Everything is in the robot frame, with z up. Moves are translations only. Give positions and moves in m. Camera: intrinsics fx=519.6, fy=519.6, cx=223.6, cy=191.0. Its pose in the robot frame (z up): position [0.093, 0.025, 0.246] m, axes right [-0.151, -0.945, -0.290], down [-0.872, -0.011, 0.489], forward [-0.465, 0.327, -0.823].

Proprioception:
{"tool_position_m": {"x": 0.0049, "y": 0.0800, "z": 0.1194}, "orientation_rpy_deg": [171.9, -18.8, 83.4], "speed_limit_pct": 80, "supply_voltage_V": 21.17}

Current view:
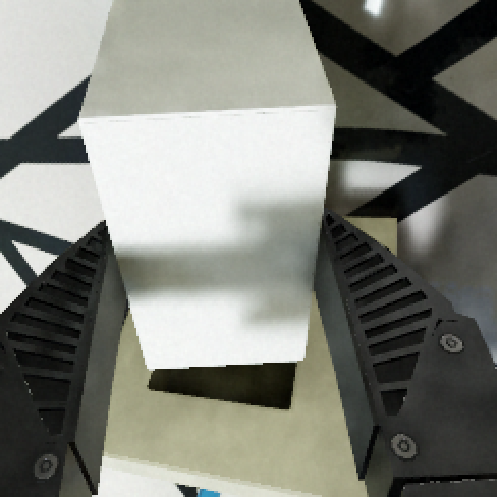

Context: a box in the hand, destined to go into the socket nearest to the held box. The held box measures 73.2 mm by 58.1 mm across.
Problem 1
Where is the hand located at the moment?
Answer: {"x": 0.0049, "y": 0.0800, "z": 0.1194}
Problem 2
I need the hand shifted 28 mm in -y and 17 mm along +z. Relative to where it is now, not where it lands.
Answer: {"x": 0.0000, "y": -0.0280, "z": 0.0170}
